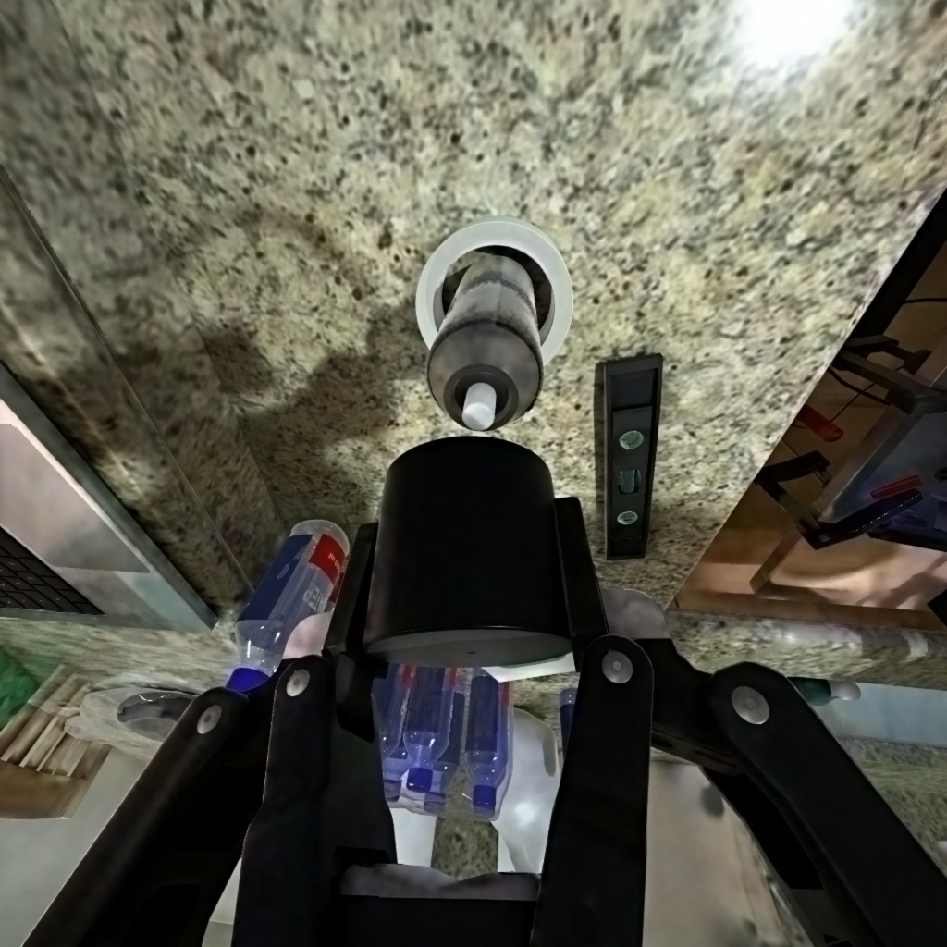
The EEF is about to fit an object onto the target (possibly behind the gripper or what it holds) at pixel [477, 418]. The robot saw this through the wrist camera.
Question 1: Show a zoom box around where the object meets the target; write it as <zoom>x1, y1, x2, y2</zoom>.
<zoom>340, 340, 620, 620</zoom>
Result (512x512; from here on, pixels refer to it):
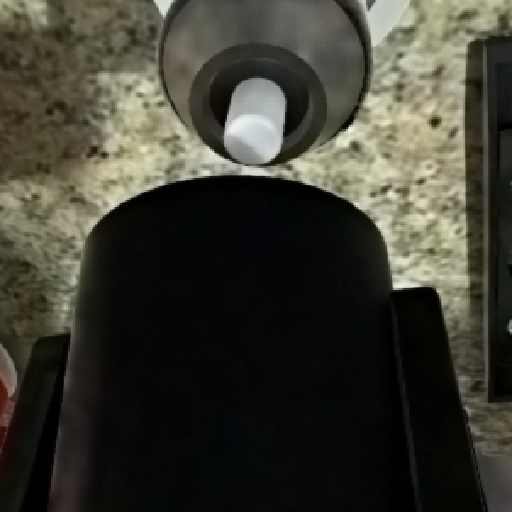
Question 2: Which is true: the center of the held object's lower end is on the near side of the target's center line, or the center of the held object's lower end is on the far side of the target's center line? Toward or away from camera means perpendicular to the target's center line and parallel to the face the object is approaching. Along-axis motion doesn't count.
Far side
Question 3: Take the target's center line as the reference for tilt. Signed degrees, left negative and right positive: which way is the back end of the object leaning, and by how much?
+8°
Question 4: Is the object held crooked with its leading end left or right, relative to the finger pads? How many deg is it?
Left, 1°
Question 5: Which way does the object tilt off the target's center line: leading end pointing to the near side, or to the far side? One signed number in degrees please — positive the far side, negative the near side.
-15
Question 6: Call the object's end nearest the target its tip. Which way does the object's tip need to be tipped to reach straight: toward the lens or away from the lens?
Away from the lens, by 15°.
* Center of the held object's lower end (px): (235, 271)
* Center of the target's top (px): (252, 143)
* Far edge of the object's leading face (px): (220, 340)
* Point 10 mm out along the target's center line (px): (248, 171)
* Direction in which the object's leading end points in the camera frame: [-0.02, -0.82, 0.57]
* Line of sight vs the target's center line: 32°
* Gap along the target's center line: 32 mm
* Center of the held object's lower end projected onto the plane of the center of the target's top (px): (250, 167)
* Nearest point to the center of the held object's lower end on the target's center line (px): (237, 245)
